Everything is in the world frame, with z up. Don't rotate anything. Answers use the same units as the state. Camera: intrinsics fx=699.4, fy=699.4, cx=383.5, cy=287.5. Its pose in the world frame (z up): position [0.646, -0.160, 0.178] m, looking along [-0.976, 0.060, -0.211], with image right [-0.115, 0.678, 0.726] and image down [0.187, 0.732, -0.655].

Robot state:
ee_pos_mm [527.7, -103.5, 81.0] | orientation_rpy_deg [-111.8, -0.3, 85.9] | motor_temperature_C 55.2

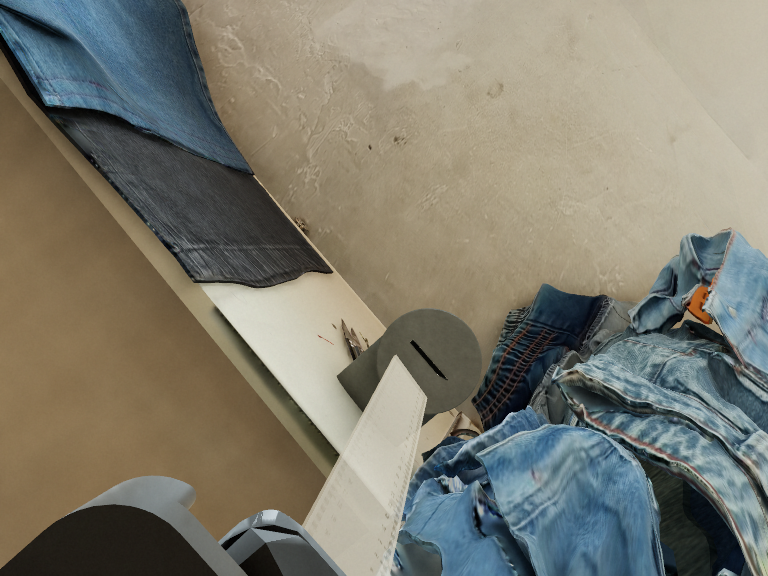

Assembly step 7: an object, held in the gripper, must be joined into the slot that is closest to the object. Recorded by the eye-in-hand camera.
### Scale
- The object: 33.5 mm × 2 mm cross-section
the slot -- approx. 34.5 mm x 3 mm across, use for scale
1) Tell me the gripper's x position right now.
527.7
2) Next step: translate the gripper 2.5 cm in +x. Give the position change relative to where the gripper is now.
[25.0, 0.0, 0.0]
